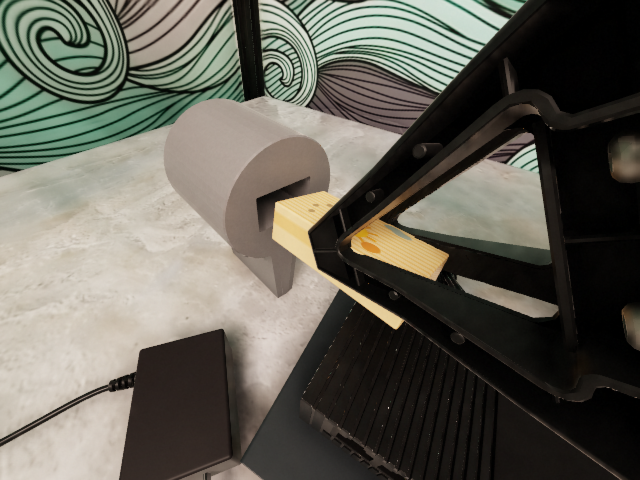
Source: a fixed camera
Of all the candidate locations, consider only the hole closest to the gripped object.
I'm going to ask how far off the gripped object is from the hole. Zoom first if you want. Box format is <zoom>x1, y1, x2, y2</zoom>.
<zoom>220, 150, 410, 340</zoom>
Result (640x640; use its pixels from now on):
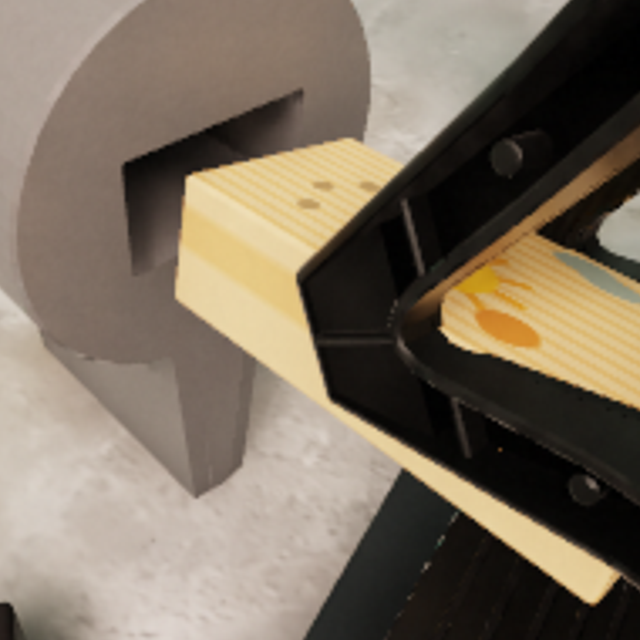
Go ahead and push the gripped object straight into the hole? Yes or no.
No. Tilt the gripped object's rear end 4 degrees toward the bottom of the picture and 2 degrees to the far side, pivoting on its leading end. Twist it 12 degrees counterclockwise, as seen from its rear end. Then push it straight in.
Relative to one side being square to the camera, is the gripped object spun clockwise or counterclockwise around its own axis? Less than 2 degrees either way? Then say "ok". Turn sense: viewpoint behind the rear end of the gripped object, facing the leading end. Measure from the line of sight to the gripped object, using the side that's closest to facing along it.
Counterclockwise
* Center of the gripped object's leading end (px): (265, 213)
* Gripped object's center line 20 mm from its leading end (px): (383, 284)
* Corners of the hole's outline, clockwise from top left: (121, 163), (304, 87), (297, 194), (132, 278)
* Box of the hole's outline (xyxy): [121, 87, 304, 278]
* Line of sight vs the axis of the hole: 51 degrees
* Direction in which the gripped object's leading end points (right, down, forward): [-0.73, -0.47, 0.50]
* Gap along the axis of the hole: 9.0 mm
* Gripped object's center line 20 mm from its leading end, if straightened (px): (379, 295)
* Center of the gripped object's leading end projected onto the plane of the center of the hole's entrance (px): (220, 180)
